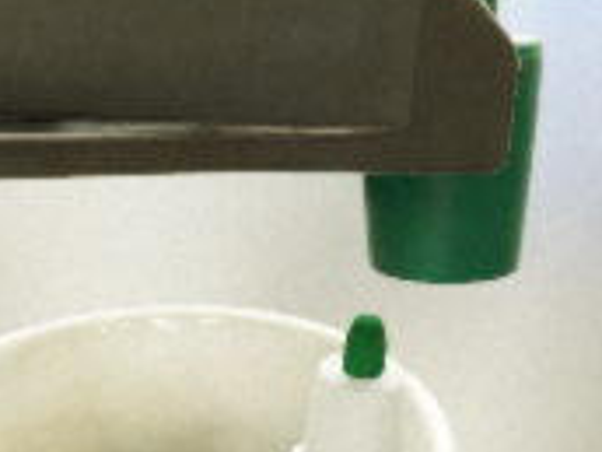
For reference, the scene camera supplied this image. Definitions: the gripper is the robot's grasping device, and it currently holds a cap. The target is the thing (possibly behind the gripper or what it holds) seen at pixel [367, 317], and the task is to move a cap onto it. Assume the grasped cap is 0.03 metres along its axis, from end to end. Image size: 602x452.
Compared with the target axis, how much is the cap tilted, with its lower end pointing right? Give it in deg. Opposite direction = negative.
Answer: -1
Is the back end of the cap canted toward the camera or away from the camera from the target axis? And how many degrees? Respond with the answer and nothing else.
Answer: away, 11 degrees
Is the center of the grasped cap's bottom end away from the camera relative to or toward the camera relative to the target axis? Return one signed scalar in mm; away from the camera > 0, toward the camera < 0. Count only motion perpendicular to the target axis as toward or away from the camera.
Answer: -2
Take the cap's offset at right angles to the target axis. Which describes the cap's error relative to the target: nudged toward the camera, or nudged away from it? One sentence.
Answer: It's nudged toward the camera.
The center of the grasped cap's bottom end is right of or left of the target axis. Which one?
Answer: right
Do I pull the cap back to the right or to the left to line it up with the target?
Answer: left
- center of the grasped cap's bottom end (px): (442, 267)
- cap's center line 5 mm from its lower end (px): (444, 222)
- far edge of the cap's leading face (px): (440, 250)
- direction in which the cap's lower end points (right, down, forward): [0.01, 0.91, 0.41]
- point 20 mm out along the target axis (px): (365, 153)
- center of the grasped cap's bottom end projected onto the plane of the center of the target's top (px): (441, 323)
